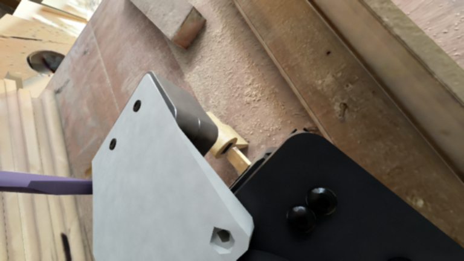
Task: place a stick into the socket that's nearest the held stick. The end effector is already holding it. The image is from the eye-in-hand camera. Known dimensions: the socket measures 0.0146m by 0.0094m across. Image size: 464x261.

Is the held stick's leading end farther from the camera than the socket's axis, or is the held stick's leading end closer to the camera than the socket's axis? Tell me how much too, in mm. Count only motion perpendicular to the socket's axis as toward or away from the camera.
Unclear from this view: somewhere between 5.0 mm closer and 9.0 mm farther. I'd look again from closer, or from another side.

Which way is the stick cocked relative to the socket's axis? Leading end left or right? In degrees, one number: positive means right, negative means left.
0

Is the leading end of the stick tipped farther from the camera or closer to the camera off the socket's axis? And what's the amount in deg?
0 degrees

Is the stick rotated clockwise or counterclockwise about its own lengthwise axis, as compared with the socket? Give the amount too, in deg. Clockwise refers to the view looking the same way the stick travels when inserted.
Unclear from this view: probably between 9 degrees clockwise and 27 degrees counterclockwise. A closer look or another angle would help.

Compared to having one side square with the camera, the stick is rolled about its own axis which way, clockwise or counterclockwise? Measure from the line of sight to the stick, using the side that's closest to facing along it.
Counterclockwise
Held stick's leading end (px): [229, 151]
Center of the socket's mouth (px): [226, 148]
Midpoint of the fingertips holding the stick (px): [273, 194]
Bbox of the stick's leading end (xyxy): [224, 146, 235, 156]
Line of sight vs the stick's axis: 75 degrees
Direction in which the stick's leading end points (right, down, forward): [-0.67, -0.66, 0.34]
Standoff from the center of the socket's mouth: 4.6 mm
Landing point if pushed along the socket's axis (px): [226, 147]
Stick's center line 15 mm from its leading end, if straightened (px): [241, 162]
